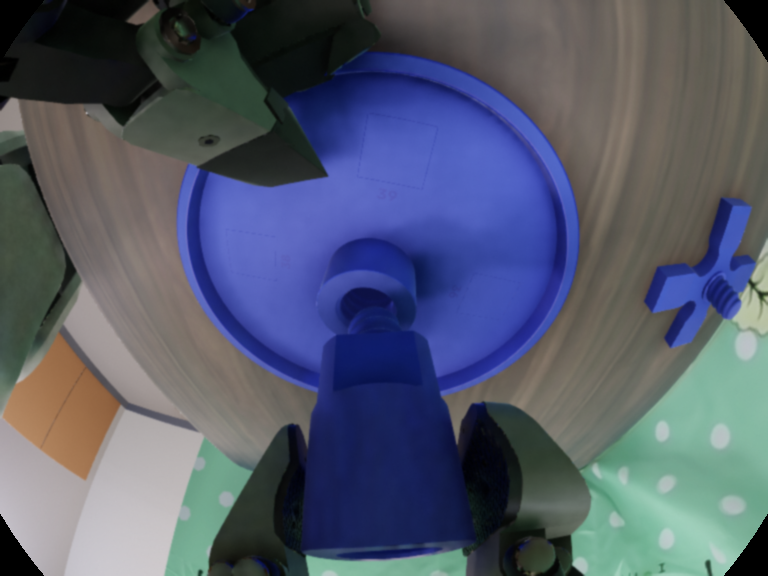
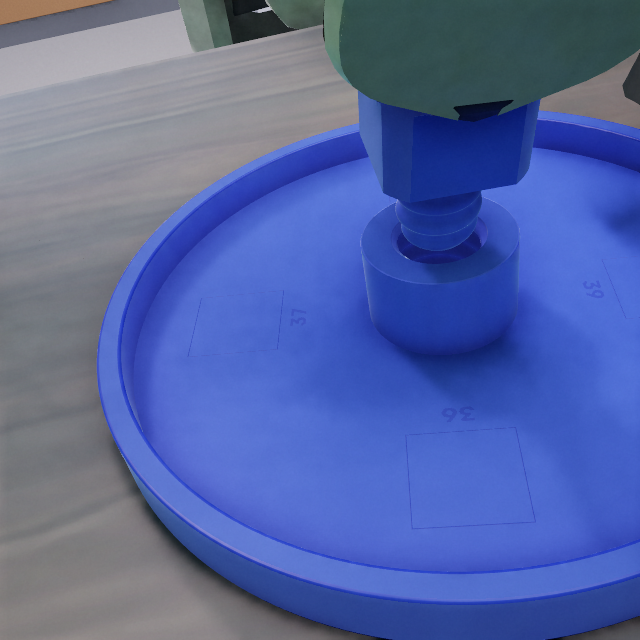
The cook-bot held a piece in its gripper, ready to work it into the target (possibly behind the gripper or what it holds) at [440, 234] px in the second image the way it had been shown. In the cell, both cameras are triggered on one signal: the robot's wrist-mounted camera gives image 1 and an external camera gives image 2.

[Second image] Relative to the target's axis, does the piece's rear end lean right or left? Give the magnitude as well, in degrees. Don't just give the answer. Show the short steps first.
Leading end at [434, 232]
30 mm back along its center line: [440, 136]
If it were straight, that would be at [428, 131]
The difference has a component of 11.2 px right
At about 4.21 px/mm, that's 11.2 / 4.21 = 2.7 mm
Its rear end leans asin(2.7 / 30) = 5° that way, so its leading end points left
Final answer: right, 5°
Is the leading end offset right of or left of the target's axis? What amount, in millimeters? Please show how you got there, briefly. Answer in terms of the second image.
Leading end at [434, 232], target at [440, 234]
Gap along the axis ≈ 3.8 mm
Pushed straight in, it lands at [435, 243]
Its miss has a component of 5.0 px left
Scale that way ≈ 3.7 px/mm
Offset = 5.0 / 3.7 = 1.4 mm
Final answer: left, 1.4 mm
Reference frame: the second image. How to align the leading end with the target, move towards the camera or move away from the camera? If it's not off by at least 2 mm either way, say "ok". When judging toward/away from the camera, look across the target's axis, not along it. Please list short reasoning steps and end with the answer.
The second image: leading end at [434, 232], target at [440, 234]
The first image: leading end at [374, 321], target at [365, 310]
Let g be the gap along the axis, d the offset away from the second image's camera, and s the offset to the right in the second image
s ≈ -1.3 mm
In the second image it looks 0.7 mm out along the axis: 0.81 g + 0.58 d = 0.7
In the first image it looks 4.1 mm across the axis (right is positive): -1.0 d + 0.09 s = 4.1
Solving: g = 3.9 mm, d = -4.2 mm
Final answer: away
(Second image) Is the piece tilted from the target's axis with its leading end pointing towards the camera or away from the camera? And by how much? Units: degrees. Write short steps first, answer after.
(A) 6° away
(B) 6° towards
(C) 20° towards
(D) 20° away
If it were straight, the piece would be seen about 55° from end-on
It's seen about 49° from end-on
Its rear end leans 55 - 49 = 6° towards the camera, so its leading end points away from the camera
Final answer: A
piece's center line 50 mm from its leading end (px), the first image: [380, 425]
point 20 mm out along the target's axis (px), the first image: [360, 346]
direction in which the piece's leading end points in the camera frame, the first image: [-0.06, -0.57, 0.82]
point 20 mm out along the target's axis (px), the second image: [436, 171]
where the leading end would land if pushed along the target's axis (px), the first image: [374, 315]
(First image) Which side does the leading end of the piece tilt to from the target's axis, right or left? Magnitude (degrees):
left, 6°
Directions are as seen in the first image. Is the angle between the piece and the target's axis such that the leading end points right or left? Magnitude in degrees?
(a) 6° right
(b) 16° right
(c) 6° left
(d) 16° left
c
